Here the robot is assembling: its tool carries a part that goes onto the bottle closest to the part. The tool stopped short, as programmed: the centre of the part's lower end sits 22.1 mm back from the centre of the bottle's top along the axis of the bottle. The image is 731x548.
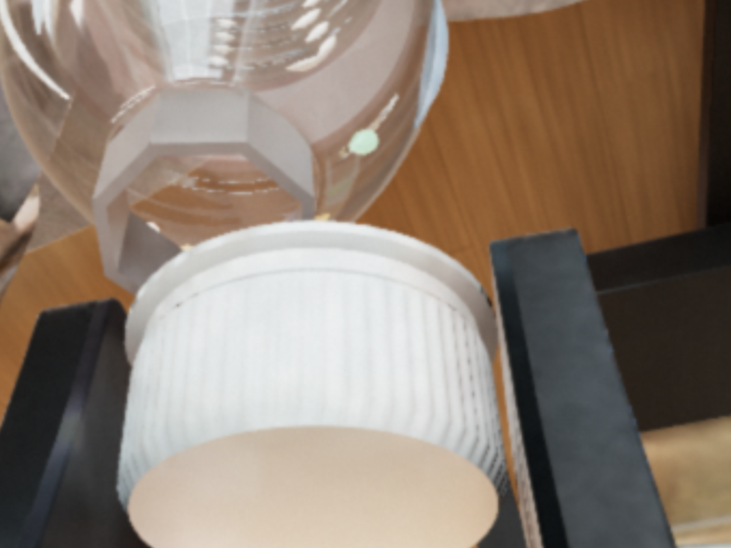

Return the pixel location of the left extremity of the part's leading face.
(127, 338)
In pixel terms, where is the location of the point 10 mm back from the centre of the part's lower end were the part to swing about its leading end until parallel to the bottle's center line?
(316, 433)
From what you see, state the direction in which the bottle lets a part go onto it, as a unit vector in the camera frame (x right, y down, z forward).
[-0.04, -0.62, 0.78]
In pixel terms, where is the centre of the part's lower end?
(311, 344)
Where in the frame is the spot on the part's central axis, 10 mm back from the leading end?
(312, 450)
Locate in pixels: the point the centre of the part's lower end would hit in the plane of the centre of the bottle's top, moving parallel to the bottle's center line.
(303, 199)
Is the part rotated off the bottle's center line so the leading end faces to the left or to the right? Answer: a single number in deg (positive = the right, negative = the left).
+1.0
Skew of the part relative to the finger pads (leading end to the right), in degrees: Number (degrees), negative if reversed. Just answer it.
-0.4
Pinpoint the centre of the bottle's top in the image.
(206, 237)
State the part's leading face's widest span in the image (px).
370
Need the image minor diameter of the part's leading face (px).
217
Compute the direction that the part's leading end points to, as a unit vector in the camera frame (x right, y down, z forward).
[-0.01, -0.78, 0.63]
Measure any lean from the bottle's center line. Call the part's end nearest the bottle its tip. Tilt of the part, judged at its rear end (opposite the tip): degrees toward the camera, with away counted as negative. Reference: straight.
-12.4°
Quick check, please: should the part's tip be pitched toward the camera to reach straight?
No
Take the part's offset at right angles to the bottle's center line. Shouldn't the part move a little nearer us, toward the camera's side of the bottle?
No
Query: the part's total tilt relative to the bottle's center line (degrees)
12.5
